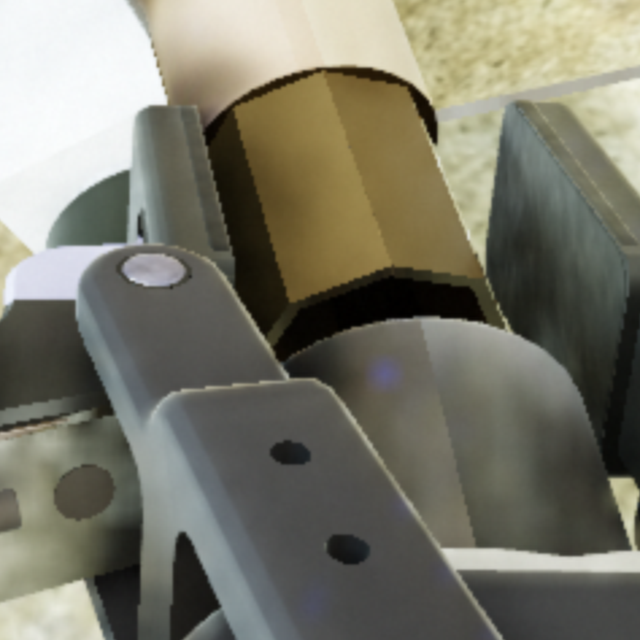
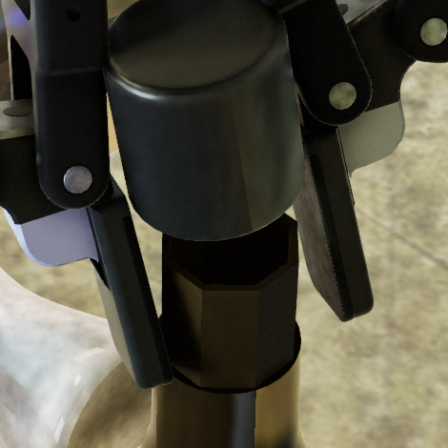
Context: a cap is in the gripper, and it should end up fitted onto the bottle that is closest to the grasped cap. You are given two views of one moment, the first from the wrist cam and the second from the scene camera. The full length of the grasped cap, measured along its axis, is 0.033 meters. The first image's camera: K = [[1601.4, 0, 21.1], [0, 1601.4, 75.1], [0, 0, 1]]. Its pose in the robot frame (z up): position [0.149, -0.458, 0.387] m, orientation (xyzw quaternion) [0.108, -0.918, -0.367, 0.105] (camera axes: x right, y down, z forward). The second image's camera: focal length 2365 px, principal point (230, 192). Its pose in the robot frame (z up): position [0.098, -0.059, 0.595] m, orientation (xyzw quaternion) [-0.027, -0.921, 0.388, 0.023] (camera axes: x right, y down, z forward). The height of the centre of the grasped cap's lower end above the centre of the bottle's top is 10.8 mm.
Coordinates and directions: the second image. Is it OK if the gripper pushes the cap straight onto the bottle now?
No. Tilt the cap's rear end 8° to the right and 2° toward the viewer, pivoting on its leading end. Shift the cap 3 mm to the right and 3 mm toward the viewer. Then slide it straight on.
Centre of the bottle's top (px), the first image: (377, 349)
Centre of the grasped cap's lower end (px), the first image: (402, 426)
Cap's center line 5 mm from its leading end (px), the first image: (412, 472)
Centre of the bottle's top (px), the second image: (230, 240)
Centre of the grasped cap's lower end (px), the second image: (217, 184)
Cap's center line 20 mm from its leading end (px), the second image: (202, 95)
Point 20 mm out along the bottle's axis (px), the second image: (233, 158)
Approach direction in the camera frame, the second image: [-0.02, 0.72, 0.70]
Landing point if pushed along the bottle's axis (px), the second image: (216, 228)
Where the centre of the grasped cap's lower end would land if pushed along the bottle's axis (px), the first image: (370, 328)
